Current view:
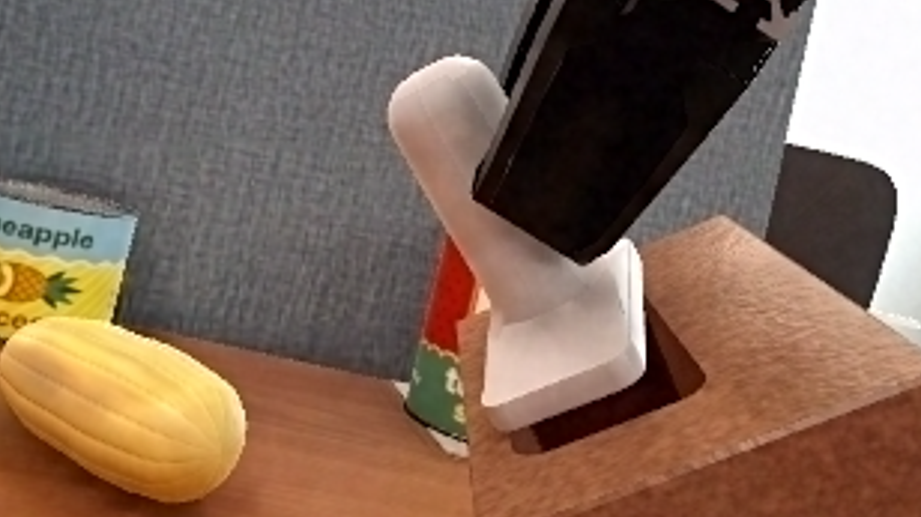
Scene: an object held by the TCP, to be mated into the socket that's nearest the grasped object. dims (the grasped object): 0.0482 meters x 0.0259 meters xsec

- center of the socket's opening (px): (580, 352)
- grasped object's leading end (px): (576, 336)
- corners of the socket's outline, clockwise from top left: (488, 328), (627, 273), (715, 387), (514, 464)
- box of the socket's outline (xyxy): [488, 273, 715, 464]
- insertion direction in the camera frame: [0.40, 0.91, 0.14]
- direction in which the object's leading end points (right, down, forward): [0.50, 0.86, 0.11]
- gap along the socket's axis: 2.7 mm
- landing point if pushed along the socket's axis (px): (582, 350)
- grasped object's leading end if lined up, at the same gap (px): (575, 339)
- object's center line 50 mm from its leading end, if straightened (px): (465, 73)
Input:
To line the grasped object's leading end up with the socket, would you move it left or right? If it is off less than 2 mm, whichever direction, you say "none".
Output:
none
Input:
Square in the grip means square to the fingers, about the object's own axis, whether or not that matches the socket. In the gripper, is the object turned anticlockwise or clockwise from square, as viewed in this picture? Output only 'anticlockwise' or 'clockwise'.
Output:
clockwise
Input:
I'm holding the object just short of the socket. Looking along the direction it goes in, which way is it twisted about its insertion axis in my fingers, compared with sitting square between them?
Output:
Clockwise
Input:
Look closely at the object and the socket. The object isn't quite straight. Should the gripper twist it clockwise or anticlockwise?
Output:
anticlockwise
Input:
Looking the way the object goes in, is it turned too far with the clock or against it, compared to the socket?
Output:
With it
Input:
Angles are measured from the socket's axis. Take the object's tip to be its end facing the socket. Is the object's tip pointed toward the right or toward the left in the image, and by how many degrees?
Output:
Toward the right, 6.8°
